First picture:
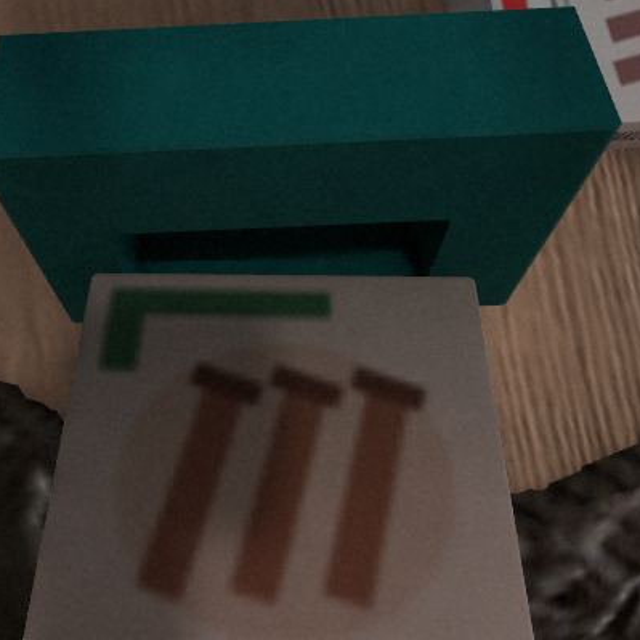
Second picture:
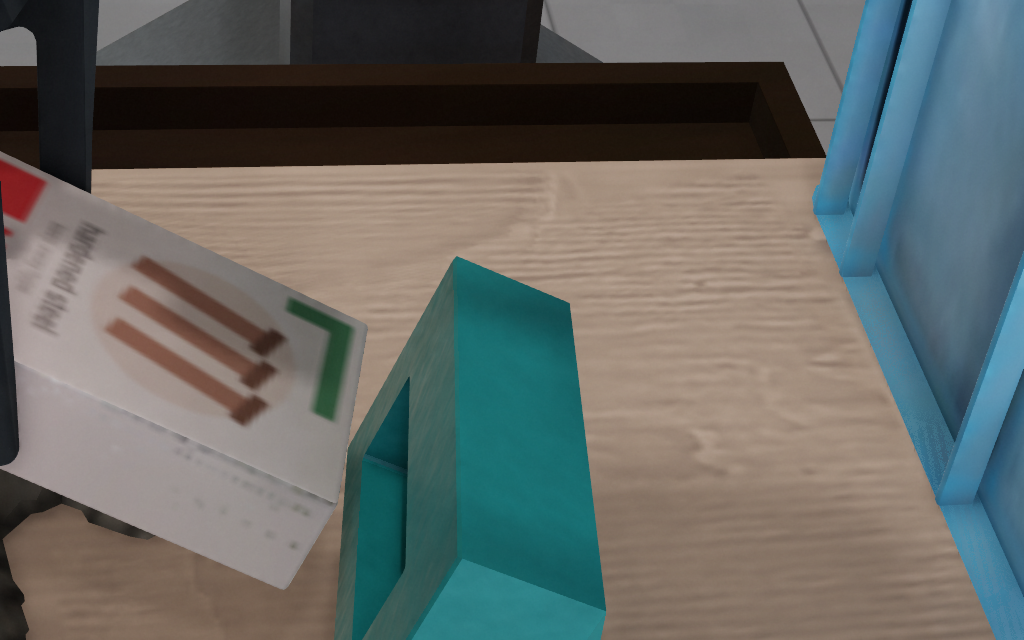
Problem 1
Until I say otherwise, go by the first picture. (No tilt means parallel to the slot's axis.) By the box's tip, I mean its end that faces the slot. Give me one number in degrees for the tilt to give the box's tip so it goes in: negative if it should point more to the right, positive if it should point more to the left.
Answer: +3°
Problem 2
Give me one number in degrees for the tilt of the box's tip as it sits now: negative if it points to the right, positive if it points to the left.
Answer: -3°
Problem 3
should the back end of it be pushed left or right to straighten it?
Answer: right
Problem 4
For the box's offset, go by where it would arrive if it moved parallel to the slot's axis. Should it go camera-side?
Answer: No.
